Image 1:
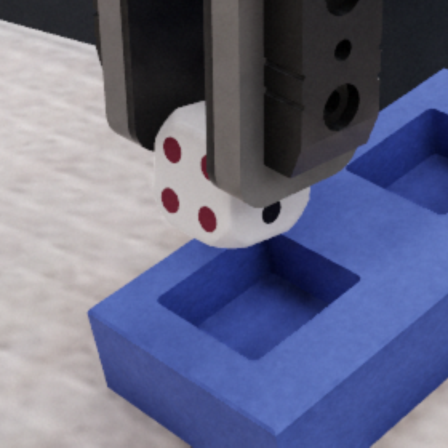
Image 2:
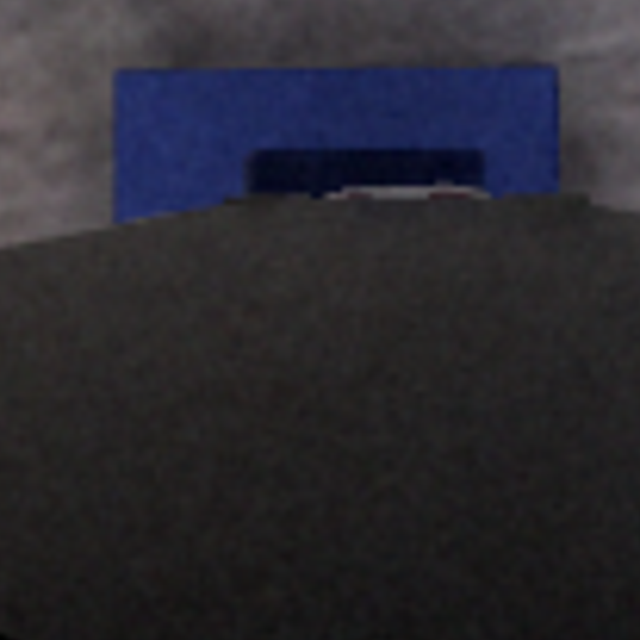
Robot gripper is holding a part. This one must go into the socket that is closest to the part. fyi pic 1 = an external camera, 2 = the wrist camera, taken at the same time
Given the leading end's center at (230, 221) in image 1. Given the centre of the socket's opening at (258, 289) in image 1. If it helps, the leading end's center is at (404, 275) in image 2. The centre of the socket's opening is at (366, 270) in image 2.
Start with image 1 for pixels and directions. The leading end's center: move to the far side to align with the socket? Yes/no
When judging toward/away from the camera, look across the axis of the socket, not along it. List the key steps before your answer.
Leading end at (230, 221), socket at (258, 289)
Gap along the axis ≈ 11.2 mm
Pushed straight in, it lands at (242, 281)
Its miss has a component of 11.5 px to the far side
Scale that way ≈ 4.36 px/mm
Offset = 11.5 / 4.36 = 2.6 mm
=> no

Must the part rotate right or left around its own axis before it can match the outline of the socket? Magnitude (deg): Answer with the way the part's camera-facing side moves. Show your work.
Across its leading end, its midline runs from (187, 237) to (270, 205)
Matched to the socket, that would run from (186, 236) to (271, 206)
So it's rolled about 2° right
=> left, 2°

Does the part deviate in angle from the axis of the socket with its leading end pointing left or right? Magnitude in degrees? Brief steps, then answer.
Leading end at (230, 221)
10 mm back along its center line: (233, 156)
If it were straight, that would be at (218, 164)
The difference has a component of 16.0 px right
At about 7.23 px/mm, that's 16.0 / 7.23 = 2.2 mm
Its tail end leans asin(2.2 / 10) = 13° that way, so its leading end points left
=> left, 13°

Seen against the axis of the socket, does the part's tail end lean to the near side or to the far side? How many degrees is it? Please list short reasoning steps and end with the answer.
If it were straight, the part would be seen about 53° from end-on
It's seen about 64° from end-on
Its tail end leans 64 - 53 = 11° to the far side, so its leading end points to the near side
=> far side, 11°

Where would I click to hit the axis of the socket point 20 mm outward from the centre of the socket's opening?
(237, 178)

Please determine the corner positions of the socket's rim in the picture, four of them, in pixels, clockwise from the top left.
(153, 300), (262, 224), (364, 278), (254, 363)

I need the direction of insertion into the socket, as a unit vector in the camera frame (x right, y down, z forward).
[0.08, 0.85, 0.53]

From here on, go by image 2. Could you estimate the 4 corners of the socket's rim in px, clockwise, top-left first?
(243, 149), (486, 146), (490, 394), (245, 396)

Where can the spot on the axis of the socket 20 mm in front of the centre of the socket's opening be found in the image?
(362, 285)

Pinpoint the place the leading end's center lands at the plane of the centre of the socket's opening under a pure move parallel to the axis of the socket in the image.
(404, 267)

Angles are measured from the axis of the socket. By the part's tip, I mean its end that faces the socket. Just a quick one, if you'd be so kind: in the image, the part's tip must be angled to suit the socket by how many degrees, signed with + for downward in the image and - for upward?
+16°

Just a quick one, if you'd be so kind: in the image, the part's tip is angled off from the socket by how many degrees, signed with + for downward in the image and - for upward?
-16°
